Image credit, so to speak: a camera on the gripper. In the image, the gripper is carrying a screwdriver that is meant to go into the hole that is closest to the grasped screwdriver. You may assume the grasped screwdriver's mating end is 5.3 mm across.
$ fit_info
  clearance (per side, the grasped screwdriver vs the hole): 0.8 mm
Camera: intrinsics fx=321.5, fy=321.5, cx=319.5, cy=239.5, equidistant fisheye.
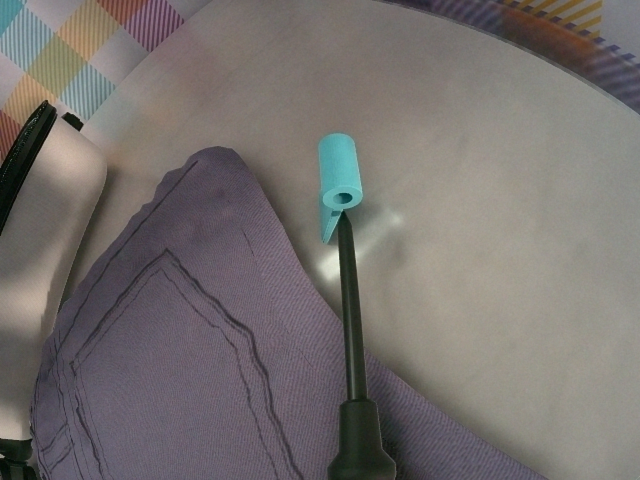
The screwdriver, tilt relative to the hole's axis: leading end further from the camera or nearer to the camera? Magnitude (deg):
12° further

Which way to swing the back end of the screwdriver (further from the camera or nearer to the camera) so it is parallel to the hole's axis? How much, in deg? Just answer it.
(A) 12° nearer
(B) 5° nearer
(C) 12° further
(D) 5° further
C

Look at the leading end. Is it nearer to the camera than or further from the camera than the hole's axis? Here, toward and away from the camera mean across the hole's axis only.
further

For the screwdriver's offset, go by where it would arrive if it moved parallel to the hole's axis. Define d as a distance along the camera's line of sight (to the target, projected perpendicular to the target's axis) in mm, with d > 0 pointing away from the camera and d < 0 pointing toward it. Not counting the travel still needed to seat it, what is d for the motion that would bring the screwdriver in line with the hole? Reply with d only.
-8.5

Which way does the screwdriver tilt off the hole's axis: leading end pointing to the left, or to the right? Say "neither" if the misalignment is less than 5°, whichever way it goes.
neither
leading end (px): (343, 212)
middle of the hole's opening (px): (342, 198)
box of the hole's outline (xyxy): [332, 192, 352, 204]
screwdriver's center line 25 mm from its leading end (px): (348, 270)
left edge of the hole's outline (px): (332, 199)
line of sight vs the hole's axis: 56°
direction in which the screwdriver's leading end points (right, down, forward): [-0.02, -0.78, 0.63]

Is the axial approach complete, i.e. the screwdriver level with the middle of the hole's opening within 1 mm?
yes
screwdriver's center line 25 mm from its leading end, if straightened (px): (349, 277)
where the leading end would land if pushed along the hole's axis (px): (343, 211)
